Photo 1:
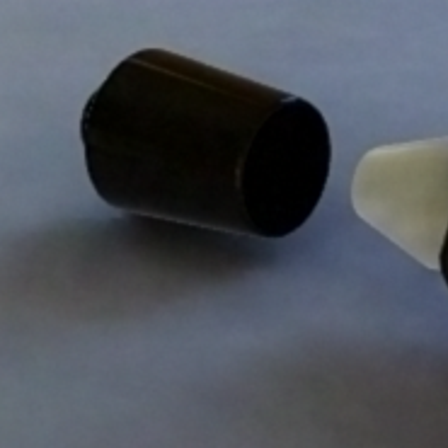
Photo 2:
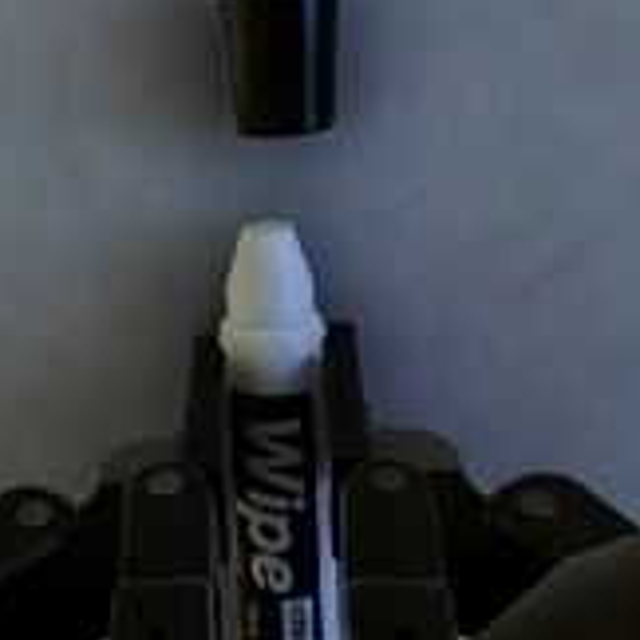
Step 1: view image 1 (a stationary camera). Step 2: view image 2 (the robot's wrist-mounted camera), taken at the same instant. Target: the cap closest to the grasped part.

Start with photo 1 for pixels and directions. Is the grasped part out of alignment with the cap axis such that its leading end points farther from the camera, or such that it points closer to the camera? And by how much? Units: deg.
Farther, 1 deg

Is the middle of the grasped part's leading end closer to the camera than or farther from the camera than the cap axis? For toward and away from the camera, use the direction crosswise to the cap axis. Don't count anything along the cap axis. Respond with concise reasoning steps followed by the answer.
Photo 1: leading end at (375,183), cap at (285,169)
Photo 2: leading end at (266,226), cap at (284,129)
Let g be the gap along the axis, d the offset away from photo 1's camera, and s the offset downward in photo 1
s ≈ -1.1 mm
In photo 1 it looks 9.7 mm out along the axis: 0.79 g + 0.61 d = 9.7
In photo 2 it looks -3.8 mm across the axis (right is positive): 0.95 d - 0.32 s = -3.8
Solving: g = 15.7 mm, d = -4.4 mm
=> Closer

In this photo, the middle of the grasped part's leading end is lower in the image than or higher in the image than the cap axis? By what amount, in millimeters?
Higher, 1.1 mm
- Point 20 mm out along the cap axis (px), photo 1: (427,208)
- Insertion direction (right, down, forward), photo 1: [-0.73, -0.19, 0.66]
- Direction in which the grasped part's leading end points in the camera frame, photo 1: [-0.72, -0.17, 0.67]
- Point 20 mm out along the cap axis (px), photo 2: (290,246)
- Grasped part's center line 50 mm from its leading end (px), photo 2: (280,496)
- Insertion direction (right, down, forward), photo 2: [-0.10, -0.95, -0.31]
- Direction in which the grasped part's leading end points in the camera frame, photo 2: [-0.09, -0.95, -0.29]
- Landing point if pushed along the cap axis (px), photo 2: (260,133)
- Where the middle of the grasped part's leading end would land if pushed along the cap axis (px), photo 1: (264,153)
